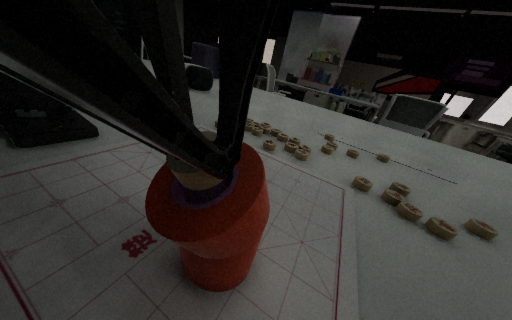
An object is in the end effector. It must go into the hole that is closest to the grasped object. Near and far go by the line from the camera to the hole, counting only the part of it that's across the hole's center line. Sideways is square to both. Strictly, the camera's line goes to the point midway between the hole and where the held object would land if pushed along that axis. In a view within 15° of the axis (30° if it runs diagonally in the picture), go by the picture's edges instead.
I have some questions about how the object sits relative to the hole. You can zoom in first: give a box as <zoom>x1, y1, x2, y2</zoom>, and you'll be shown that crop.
<zoom>150, 120, 270, 240</zoom>
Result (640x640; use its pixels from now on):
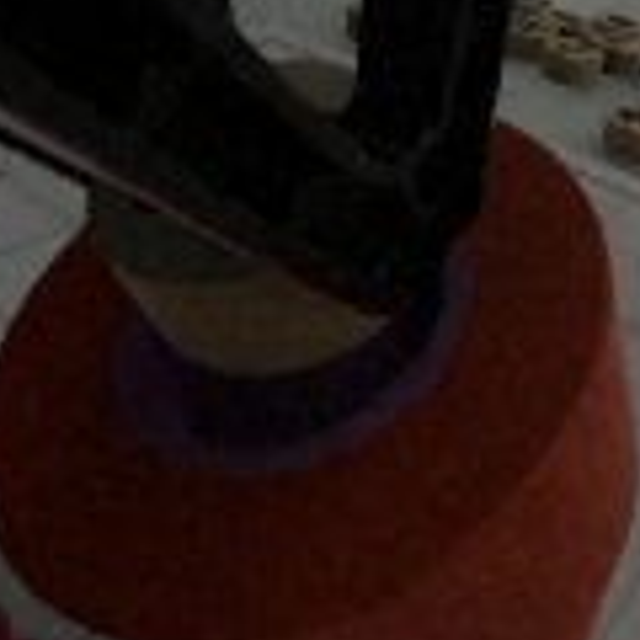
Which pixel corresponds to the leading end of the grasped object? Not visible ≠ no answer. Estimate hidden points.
[298, 257]
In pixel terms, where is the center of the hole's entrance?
[294, 304]
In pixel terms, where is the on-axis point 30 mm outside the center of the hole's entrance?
[122, 35]
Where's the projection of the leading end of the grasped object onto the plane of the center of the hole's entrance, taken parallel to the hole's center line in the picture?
[314, 284]
